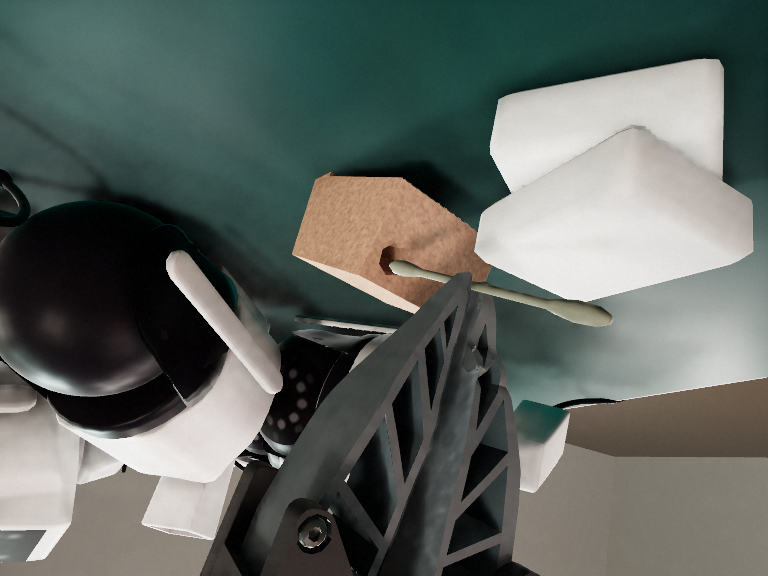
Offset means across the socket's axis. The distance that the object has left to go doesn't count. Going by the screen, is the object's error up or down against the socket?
The error is down on the screen.

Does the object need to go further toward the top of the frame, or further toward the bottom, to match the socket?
Further toward the top

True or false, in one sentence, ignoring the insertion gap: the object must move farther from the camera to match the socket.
True, it must move farther from the camera.

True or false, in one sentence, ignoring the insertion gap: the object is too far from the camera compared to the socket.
False, it is not too far from the camera.
